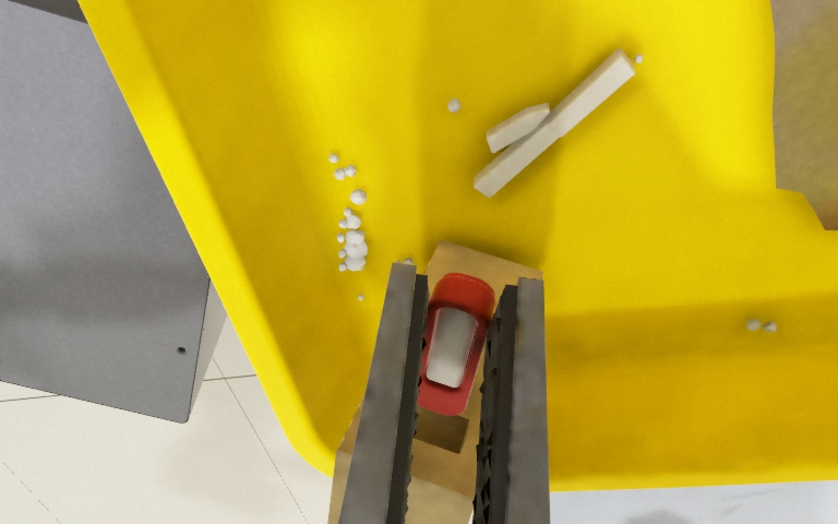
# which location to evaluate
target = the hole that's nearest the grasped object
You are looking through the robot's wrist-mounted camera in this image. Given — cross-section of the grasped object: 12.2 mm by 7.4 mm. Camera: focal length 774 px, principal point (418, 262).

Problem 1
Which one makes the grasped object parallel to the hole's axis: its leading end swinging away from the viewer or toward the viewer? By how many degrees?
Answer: 9° toward

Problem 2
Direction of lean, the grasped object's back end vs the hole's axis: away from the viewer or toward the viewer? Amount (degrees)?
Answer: 9° toward

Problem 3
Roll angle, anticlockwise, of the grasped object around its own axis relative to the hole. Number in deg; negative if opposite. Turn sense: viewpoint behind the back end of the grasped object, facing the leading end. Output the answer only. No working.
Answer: 2

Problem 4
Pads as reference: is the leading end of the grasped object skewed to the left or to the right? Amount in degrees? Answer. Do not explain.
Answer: 2° left

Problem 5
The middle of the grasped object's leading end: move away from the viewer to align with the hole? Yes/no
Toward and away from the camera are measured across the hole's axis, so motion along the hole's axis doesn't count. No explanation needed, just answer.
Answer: yes

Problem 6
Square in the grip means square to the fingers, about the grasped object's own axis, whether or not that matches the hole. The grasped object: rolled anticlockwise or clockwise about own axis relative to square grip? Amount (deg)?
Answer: 12° clockwise

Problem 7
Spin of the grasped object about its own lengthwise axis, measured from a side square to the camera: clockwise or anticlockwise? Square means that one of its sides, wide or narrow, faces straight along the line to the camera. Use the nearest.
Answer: clockwise
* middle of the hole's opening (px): (435, 426)
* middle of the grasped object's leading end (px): (439, 398)
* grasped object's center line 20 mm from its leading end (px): (451, 347)
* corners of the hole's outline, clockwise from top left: (410, 399), (472, 420), (460, 454), (396, 432)
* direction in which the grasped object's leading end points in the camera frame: [-0.10, 0.64, 0.76]
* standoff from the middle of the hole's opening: 11.8 mm
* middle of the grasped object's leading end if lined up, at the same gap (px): (443, 393)
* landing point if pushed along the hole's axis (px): (431, 431)
